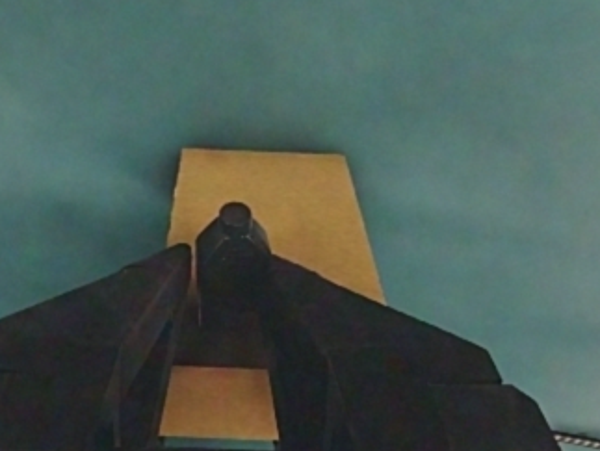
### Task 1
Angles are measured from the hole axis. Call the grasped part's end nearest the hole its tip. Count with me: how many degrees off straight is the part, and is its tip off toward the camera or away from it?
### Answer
13 degrees, away from the camera.
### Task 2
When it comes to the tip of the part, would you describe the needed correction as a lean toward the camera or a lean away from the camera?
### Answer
Toward
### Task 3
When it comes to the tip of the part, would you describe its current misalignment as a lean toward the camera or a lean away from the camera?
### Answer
Away
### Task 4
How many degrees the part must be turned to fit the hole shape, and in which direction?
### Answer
11° clockwise
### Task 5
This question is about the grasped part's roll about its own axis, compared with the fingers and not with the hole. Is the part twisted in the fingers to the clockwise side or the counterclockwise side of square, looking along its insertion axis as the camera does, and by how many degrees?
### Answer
the counterclockwise side, 10 degrees
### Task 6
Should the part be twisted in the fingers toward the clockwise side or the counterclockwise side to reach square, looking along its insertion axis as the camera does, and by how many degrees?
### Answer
the clockwise side, 10 degrees
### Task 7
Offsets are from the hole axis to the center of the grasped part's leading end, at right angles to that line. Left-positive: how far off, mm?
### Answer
3.2 mm
